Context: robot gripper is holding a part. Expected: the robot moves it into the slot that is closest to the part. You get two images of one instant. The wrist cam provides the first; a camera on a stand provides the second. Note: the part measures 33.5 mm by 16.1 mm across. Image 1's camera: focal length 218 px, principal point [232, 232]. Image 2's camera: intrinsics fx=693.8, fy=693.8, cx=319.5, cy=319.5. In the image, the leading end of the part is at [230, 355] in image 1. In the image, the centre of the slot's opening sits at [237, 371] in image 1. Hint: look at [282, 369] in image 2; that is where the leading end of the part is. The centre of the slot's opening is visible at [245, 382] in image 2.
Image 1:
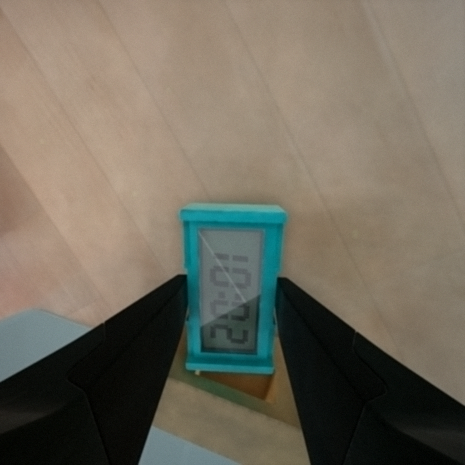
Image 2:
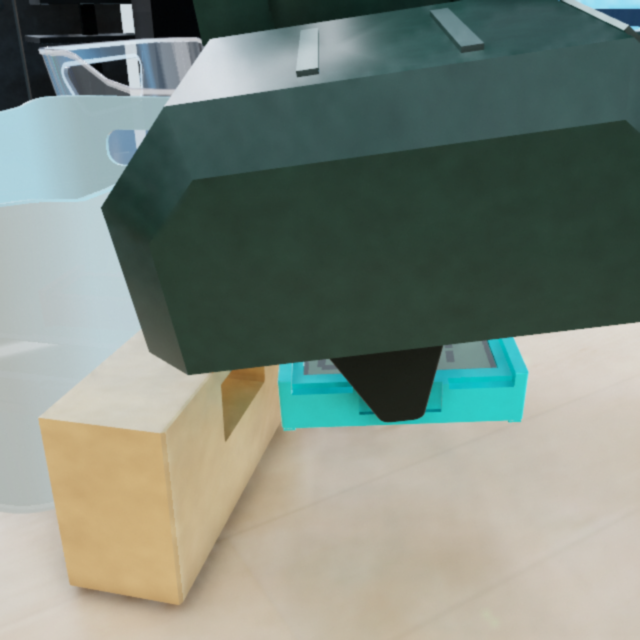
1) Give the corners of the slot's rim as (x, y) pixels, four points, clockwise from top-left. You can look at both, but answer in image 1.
[206, 344], [276, 369], [276, 405], [194, 373]
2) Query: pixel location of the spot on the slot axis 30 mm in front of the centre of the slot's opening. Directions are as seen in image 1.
[256, 314]
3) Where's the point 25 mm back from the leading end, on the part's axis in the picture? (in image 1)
[231, 302]
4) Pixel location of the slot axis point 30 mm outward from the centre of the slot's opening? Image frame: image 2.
[353, 394]
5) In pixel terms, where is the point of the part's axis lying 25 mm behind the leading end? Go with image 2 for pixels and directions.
[373, 365]
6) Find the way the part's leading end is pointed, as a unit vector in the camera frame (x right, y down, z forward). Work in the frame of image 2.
[-1.00, 0.04, 0.02]
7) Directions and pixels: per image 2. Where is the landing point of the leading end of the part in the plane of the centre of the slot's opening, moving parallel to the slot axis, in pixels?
[250, 365]
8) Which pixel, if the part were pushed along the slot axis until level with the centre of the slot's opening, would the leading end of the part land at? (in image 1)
[225, 372]
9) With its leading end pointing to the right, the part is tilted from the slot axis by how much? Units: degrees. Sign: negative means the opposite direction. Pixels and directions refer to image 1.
+13
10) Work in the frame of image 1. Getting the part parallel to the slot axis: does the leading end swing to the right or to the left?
left
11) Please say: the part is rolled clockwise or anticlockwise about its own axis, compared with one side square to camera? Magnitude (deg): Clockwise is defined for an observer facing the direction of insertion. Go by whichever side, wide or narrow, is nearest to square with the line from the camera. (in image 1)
2° clockwise
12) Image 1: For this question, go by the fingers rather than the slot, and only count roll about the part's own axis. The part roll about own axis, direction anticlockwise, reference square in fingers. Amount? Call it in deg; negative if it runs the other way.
-1
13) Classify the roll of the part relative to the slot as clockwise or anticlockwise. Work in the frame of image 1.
anticlockwise
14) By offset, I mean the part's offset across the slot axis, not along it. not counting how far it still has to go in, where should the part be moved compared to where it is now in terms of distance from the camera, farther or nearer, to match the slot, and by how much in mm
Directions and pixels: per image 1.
farther, 2.9 mm
